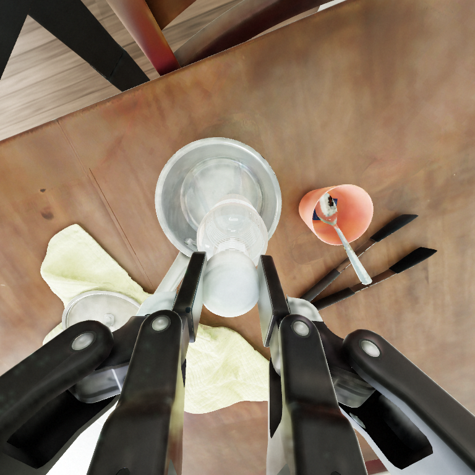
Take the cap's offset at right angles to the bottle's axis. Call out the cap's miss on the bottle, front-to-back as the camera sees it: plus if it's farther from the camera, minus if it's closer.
-1.6 mm
